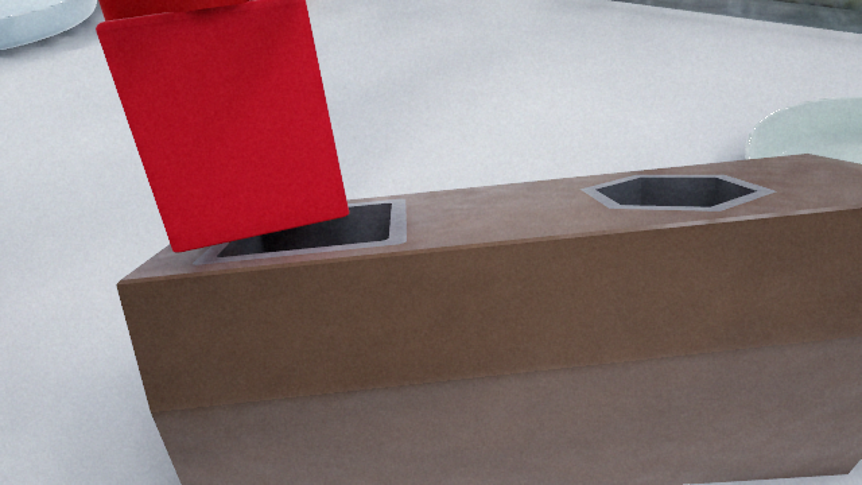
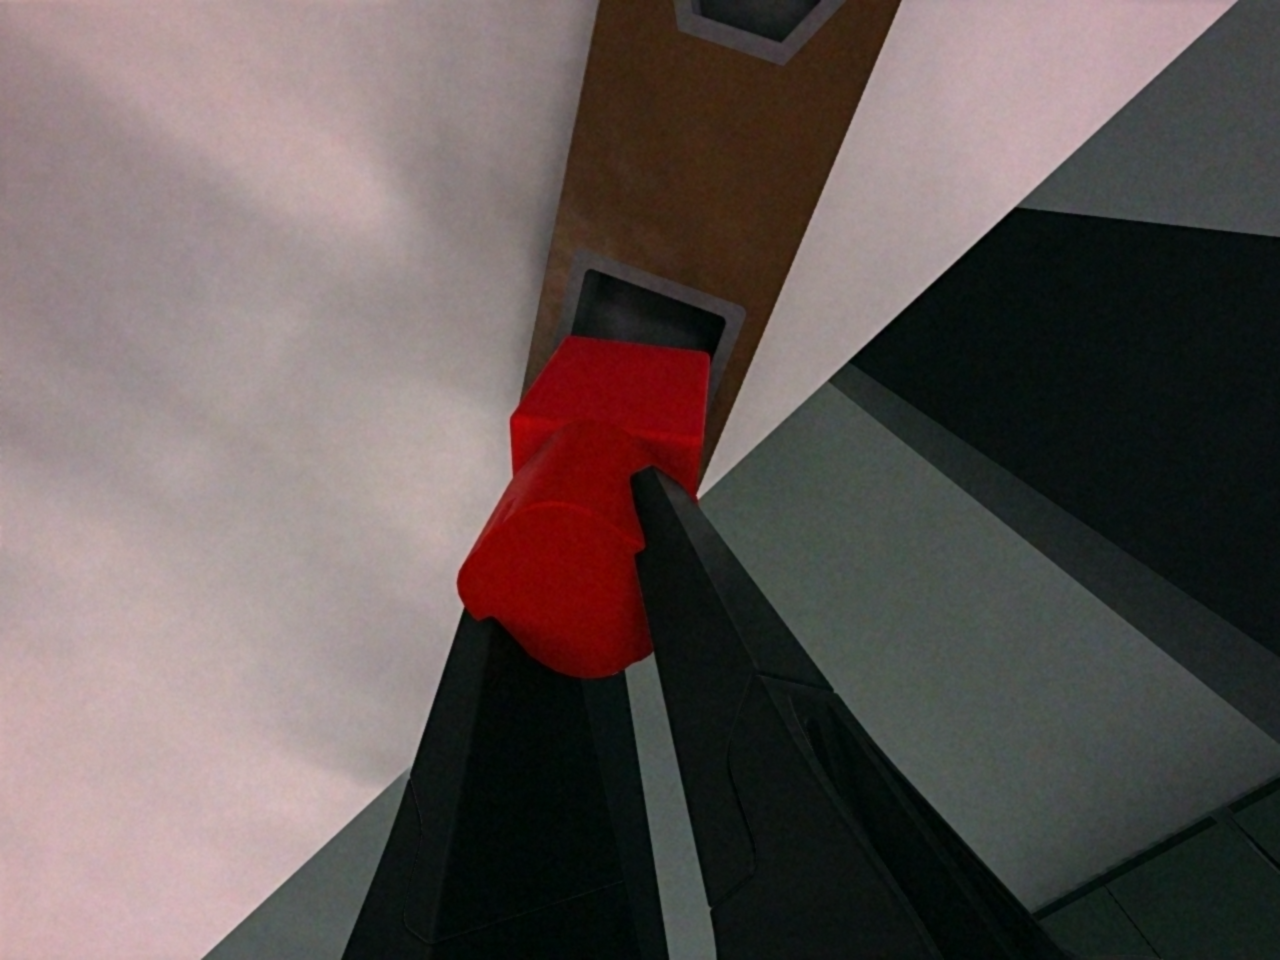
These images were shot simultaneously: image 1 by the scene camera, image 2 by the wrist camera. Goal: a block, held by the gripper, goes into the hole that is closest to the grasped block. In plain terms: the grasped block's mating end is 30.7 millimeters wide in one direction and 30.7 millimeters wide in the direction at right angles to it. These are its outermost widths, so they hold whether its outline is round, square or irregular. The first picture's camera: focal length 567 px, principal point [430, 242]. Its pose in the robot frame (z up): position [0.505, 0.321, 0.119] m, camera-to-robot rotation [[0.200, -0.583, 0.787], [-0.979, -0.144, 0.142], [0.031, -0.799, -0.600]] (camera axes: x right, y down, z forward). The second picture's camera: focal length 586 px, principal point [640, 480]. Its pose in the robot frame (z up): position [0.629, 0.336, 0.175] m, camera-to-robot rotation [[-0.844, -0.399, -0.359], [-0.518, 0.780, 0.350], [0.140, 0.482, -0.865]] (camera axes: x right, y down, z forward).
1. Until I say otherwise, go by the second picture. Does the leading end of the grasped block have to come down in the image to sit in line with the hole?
No
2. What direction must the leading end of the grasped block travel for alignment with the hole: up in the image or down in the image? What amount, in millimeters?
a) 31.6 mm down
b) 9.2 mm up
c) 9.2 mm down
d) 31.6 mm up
b
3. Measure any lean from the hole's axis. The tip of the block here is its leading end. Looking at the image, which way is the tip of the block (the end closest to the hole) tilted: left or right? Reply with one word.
left
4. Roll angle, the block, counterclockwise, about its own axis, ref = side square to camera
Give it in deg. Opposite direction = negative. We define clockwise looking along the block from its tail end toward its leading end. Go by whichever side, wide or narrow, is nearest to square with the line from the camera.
12
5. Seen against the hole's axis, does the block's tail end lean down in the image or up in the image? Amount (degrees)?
5° down
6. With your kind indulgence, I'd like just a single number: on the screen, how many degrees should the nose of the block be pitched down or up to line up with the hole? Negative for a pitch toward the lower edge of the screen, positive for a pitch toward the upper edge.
-5°
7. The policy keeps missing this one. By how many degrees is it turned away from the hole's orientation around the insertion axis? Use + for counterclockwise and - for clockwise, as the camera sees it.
12°
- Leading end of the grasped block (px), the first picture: [264, 208]
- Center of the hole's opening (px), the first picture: [314, 226]
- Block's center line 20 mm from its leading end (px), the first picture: [237, 107]
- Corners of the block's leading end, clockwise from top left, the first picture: [193, 201], [333, 173], [350, 216], [171, 255]
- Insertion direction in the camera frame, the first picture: [0.09, 0.95, 0.29]
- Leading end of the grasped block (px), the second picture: [631, 409]
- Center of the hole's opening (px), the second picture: [635, 361]
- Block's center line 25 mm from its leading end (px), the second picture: [612, 470]
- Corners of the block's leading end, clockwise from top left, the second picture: [563, 334], [711, 352], [692, 476], [563, 459]
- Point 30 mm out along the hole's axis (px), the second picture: [595, 412]
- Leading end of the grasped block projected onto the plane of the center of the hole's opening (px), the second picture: [637, 400]
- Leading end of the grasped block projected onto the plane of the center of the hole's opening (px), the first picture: [269, 234]
